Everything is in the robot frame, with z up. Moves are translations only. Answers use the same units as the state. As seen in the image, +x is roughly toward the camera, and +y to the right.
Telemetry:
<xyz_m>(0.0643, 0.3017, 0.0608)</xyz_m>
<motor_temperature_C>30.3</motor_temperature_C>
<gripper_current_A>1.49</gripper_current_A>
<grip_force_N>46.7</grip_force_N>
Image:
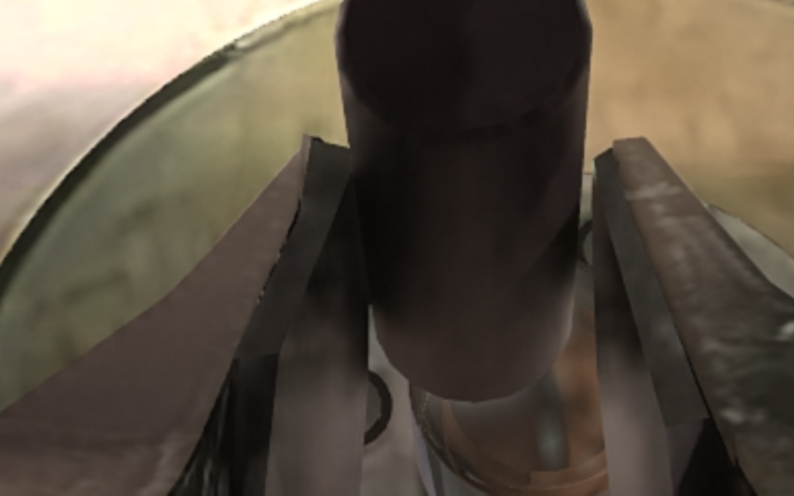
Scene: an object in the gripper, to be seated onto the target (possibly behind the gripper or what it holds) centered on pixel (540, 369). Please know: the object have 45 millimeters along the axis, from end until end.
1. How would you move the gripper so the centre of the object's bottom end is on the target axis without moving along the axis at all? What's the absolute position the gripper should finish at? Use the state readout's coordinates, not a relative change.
(0.0677, 0.3076, 0.0608)
